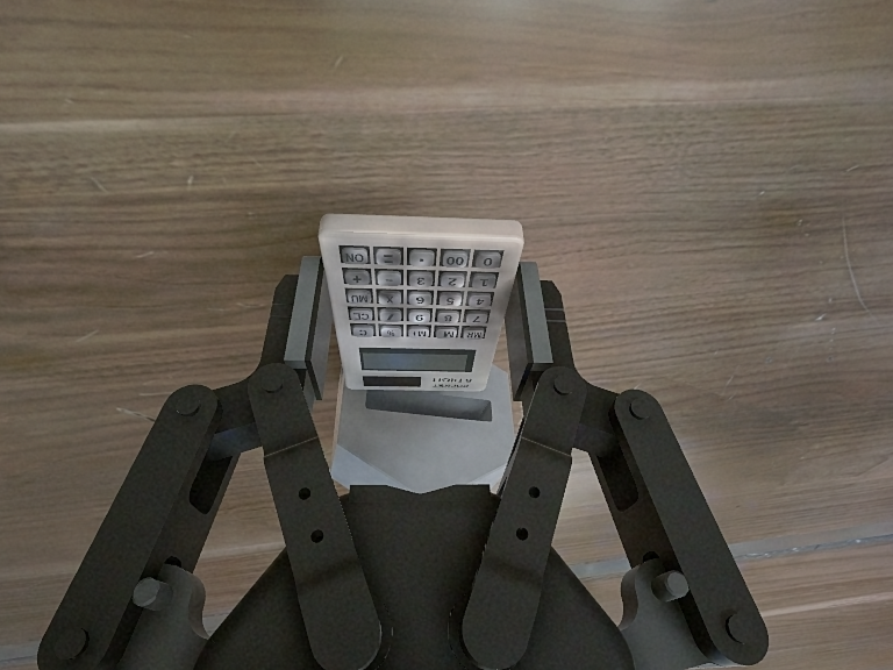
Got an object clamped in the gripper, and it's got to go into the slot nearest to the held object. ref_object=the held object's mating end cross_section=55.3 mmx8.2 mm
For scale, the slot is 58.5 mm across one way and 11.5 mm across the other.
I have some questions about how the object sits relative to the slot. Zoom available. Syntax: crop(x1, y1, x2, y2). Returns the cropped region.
crop(190, 160, 580, 550)
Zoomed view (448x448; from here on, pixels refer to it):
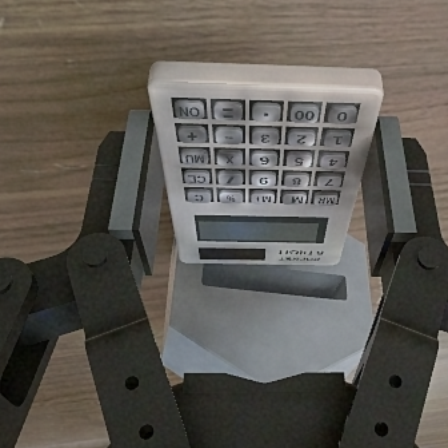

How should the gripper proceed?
Tilt the object's tail end 9.2° right and 6.5° away from the camera, pivoting on its leading end. Shift the object 9.3 mm right and 10.1 mm away from the camera. Then guide it straight in.

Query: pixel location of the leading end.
x=260, y=255

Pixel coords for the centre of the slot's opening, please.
x=276, y=280

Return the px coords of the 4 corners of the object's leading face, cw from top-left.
x=182, y=244, x=336, y=246, x=337, y=266, x=180, y=264

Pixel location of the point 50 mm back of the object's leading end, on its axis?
x=263, y=169

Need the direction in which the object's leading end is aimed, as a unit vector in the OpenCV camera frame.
[-0.07, 0.56, 0.83]

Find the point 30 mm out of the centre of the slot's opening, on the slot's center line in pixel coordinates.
x=295, y=240

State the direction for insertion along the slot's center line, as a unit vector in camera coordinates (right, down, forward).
[-0.25, 0.58, 0.77]

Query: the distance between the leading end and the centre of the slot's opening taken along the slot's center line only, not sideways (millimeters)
27.0 mm

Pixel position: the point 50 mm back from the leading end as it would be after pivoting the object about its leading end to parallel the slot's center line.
x=296, y=165

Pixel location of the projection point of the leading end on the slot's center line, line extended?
x=293, y=244

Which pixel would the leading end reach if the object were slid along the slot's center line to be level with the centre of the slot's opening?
x=245, y=291

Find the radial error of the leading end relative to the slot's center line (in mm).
13.7 mm
